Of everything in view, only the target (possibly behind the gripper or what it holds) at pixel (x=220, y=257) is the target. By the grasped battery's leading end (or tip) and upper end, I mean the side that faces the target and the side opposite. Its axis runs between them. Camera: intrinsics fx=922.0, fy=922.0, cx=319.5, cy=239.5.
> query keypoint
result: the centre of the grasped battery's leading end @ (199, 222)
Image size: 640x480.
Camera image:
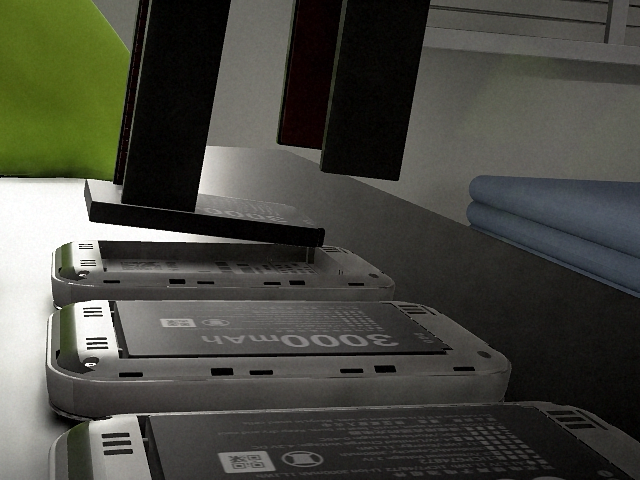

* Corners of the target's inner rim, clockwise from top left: (96, 240), (314, 245), (354, 276), (102, 272)
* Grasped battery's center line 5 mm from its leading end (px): (202, 208)
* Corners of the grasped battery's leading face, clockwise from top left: (83, 196), (289, 222), (325, 250), (88, 222)
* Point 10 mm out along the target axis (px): (221, 228)
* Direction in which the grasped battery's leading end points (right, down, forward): [-0.17, 0.97, 0.17]
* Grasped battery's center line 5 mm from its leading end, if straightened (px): (200, 207)
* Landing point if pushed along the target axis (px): (198, 250)
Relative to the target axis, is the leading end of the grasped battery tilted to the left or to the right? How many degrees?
5.6° left
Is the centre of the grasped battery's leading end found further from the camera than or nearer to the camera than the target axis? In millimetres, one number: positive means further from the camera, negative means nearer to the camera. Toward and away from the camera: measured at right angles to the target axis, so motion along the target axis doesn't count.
10.6
